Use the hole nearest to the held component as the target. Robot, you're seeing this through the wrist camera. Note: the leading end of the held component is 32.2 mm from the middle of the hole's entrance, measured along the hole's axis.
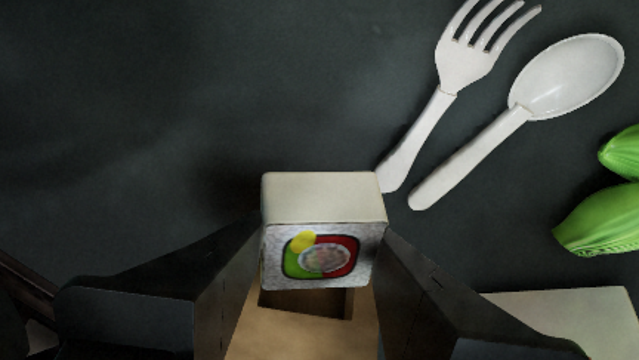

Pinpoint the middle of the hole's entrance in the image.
[308, 286]
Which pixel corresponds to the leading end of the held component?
[311, 262]
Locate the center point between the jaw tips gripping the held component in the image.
[324, 227]
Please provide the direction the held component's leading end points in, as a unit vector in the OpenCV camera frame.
[-0.07, 0.69, 0.72]
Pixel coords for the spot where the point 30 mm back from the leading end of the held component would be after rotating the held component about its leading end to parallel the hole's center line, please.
[323, 228]
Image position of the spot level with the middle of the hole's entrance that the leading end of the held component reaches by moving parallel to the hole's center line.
[302, 290]
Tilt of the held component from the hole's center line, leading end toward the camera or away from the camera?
toward
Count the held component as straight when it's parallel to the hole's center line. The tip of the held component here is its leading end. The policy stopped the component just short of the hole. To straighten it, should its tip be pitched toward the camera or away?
Its tip should be pitched away from the camera.
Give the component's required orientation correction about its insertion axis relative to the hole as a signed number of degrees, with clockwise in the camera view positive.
10.7°
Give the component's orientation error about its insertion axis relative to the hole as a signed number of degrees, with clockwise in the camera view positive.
-10.7°
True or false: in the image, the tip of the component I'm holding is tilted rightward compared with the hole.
True
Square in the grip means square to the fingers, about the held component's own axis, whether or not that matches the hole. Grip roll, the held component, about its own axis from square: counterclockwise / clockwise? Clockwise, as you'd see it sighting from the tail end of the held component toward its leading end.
counterclockwise
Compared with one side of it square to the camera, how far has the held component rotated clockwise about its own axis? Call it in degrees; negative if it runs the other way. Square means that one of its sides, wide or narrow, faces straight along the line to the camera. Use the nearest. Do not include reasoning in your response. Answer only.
-13.0
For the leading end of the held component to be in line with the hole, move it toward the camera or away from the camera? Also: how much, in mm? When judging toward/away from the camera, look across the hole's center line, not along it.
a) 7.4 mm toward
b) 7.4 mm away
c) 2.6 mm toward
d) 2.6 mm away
d
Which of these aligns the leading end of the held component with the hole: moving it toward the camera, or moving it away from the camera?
away
